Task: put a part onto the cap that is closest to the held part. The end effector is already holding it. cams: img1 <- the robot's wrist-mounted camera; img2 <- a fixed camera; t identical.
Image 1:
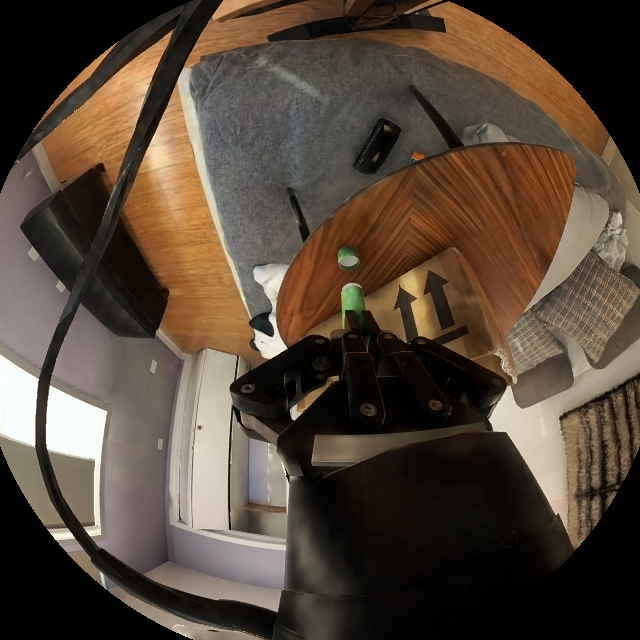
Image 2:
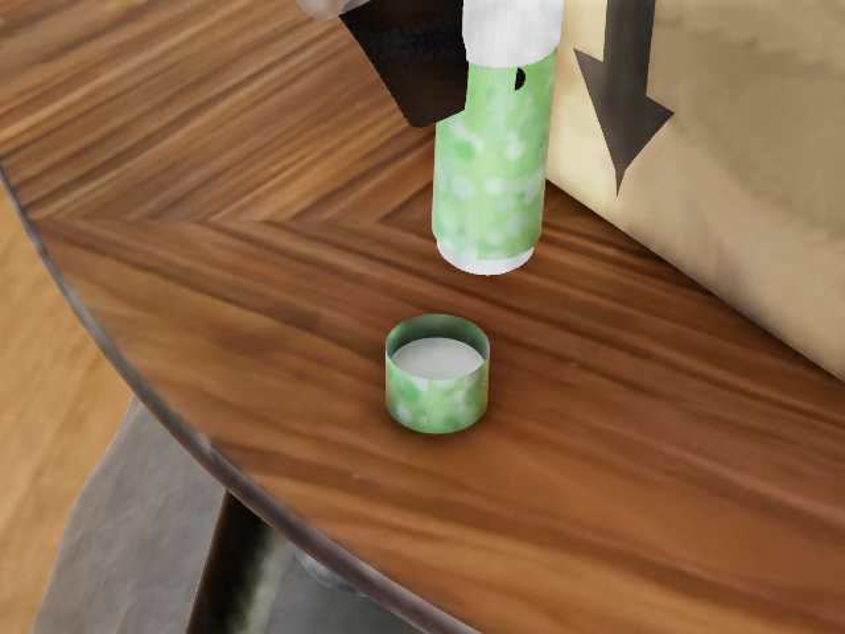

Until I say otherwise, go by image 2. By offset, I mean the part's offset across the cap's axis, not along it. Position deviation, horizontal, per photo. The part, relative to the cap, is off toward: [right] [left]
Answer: Right
